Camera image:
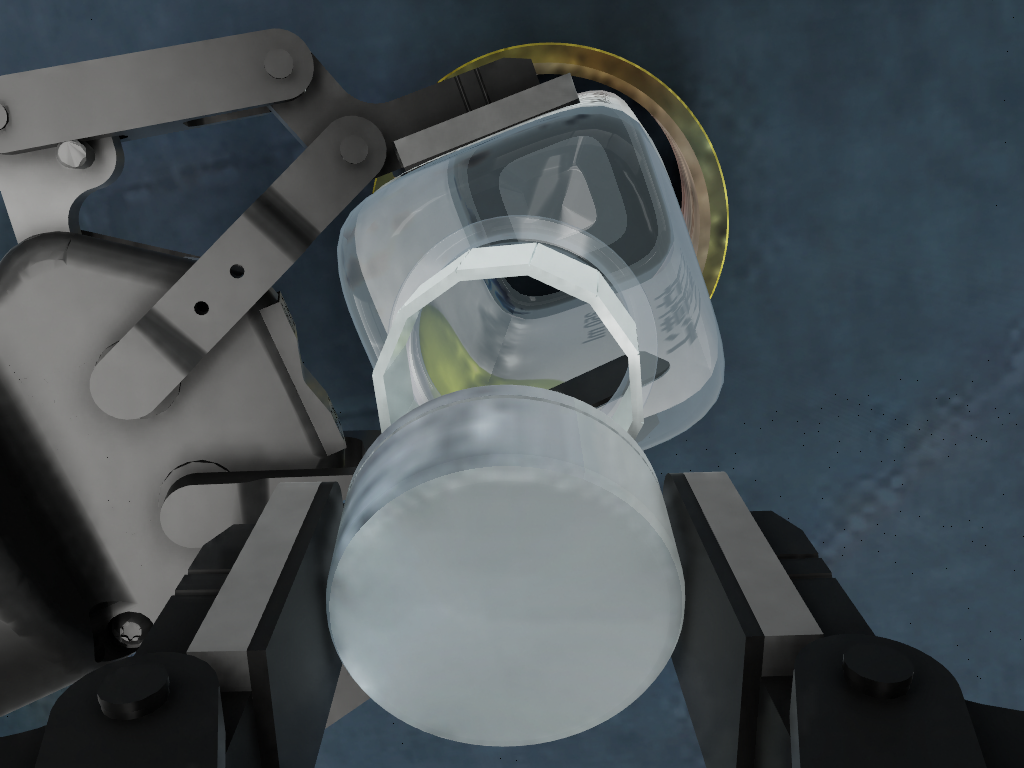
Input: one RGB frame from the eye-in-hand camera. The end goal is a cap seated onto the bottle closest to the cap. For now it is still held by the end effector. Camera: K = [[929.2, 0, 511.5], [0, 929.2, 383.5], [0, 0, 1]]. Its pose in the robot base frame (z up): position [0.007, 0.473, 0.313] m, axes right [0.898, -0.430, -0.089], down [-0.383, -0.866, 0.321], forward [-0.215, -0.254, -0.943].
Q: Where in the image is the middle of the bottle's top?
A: (506, 398)
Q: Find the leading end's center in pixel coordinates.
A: (504, 526)
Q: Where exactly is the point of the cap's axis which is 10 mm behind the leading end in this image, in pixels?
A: (505, 574)
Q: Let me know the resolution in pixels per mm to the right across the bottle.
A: 7.9
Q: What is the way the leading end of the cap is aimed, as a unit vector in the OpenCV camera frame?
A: [-0.01, -0.43, 0.90]
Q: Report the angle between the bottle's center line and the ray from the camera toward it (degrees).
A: 20°
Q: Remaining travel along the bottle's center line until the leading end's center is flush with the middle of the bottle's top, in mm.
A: 4.5 mm
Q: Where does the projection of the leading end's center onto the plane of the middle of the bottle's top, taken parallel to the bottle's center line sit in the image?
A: (507, 510)
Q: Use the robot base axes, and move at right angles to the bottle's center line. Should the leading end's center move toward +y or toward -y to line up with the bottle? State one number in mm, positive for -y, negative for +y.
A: -14.3
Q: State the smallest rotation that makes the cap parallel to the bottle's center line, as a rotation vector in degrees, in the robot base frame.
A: [-9, -2, 0]
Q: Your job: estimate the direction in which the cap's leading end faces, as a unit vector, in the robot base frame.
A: [-0.04, 0.15, -0.99]
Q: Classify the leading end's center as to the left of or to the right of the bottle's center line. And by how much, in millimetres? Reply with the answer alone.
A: Right, 3.5 mm
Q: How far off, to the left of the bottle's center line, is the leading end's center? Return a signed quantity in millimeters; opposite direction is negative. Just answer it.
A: -3.5
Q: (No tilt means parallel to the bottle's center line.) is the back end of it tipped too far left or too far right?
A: right
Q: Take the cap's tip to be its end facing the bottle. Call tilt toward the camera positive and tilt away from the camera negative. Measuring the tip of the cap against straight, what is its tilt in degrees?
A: +5°
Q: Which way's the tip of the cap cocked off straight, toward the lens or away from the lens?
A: Toward
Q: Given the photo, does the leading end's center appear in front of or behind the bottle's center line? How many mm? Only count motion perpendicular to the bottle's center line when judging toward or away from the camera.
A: Behind, 15.3 mm
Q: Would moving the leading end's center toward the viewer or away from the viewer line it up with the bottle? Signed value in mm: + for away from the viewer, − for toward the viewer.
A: -15.3
